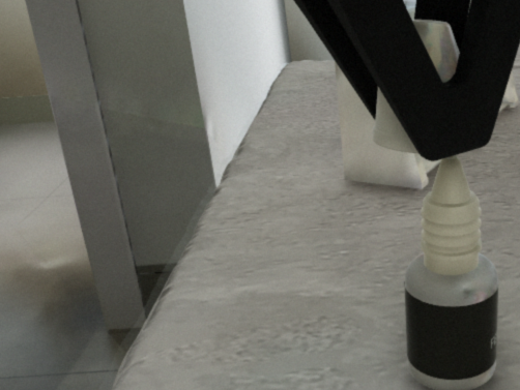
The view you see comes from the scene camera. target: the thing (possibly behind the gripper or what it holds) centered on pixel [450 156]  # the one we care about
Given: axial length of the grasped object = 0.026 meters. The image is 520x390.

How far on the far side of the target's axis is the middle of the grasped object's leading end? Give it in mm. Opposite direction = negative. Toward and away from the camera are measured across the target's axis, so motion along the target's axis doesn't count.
-0.8
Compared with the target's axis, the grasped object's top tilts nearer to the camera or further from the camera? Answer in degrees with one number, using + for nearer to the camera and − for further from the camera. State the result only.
-5
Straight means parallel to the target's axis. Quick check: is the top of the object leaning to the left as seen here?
No.
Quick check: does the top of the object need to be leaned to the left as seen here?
Yes.
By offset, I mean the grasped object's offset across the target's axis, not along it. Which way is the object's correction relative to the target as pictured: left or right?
Right
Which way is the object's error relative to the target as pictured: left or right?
Left
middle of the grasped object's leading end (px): (416, 142)
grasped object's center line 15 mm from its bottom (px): (423, 73)
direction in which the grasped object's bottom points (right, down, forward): [-0.06, 0.94, 0.33]
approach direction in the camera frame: [0.07, 0.92, 0.40]
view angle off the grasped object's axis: 77°
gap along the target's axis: 3.8 mm
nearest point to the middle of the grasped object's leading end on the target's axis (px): (450, 140)
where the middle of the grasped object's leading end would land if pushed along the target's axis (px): (417, 159)
